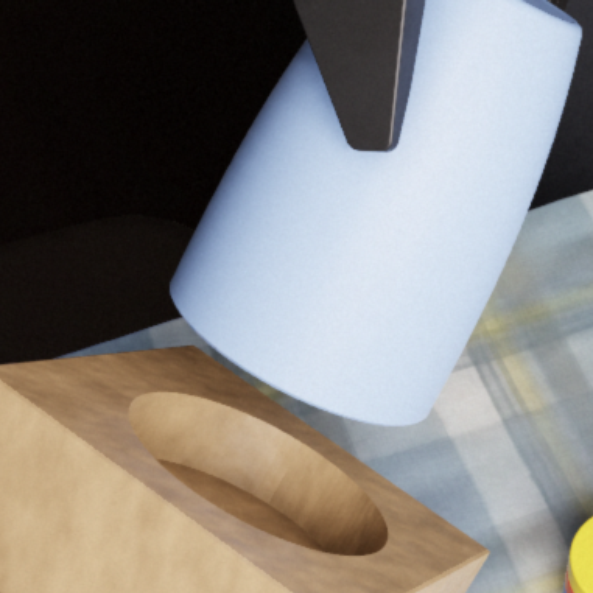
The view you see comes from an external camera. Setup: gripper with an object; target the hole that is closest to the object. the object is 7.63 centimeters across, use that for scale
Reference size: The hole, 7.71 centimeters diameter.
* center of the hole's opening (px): [261, 470]
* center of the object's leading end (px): [300, 348]
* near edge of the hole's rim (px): [236, 518]
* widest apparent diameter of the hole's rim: 290 px
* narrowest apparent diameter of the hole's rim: 98 px
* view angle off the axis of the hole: 70 deg
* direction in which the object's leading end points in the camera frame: [-0.46, 0.81, 0.37]
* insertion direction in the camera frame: [-0.48, 0.82, 0.31]
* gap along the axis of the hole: 32.4 mm
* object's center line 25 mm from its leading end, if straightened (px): [345, 266]
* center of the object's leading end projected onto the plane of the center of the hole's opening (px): [245, 449]
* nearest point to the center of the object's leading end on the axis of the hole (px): [317, 367]
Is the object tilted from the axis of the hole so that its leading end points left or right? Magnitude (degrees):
1 deg right
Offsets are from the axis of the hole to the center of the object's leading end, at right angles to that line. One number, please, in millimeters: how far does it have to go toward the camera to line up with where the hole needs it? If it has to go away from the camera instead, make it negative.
+9.1 mm
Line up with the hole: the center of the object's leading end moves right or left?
right
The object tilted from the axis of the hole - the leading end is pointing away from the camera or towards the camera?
away
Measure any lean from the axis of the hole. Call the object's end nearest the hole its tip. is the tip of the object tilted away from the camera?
yes
